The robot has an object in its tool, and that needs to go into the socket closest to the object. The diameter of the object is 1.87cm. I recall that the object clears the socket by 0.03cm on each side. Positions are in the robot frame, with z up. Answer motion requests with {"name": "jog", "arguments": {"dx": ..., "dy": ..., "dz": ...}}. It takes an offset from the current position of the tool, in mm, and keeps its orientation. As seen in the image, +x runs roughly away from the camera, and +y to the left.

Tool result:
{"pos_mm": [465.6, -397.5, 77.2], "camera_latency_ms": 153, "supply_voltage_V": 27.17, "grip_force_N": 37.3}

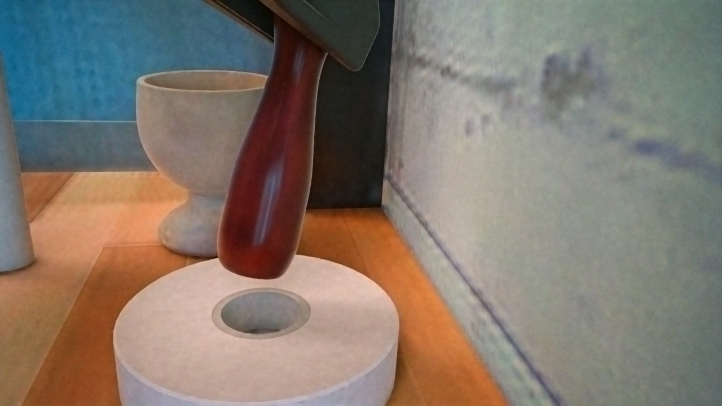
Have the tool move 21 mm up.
{"name": "jog", "arguments": {"dx": 0.0, "dy": 0.0, "dz": 21.0}}

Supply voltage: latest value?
27.17 V

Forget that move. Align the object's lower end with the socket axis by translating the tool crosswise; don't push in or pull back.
{"name": "jog", "arguments": {"dx": -0.3, "dy": -2.1, "dz": 0.0}}
